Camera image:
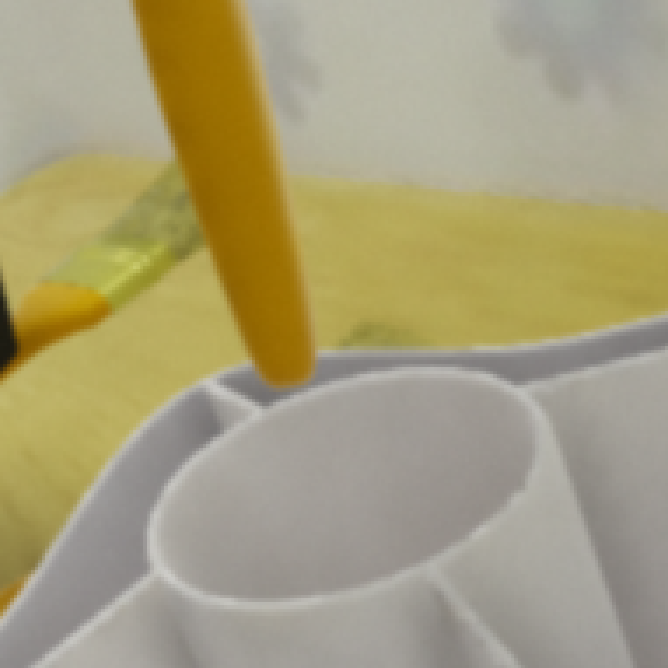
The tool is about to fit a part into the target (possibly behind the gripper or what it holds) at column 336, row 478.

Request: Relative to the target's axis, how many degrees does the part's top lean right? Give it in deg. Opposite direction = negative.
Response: 5
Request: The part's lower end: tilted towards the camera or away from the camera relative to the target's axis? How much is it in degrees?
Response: 7 deg away
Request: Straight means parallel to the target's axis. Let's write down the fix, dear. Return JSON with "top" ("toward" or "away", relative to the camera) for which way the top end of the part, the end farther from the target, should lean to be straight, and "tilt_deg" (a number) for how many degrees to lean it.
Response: {"top": "away", "tilt_deg": 7}
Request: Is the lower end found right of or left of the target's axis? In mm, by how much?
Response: 0.1 mm right
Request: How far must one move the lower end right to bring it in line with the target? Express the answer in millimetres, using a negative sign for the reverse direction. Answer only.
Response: -0.1
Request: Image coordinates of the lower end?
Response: (293, 372)
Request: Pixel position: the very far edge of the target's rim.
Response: (302, 396)
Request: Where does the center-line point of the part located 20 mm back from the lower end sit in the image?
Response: (255, 236)
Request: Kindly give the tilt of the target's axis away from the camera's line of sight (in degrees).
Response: 59
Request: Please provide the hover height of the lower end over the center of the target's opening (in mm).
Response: 16.4
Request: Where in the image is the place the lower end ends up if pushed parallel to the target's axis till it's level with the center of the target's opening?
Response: (336, 477)
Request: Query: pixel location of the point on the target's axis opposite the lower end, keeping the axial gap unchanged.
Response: (293, 373)
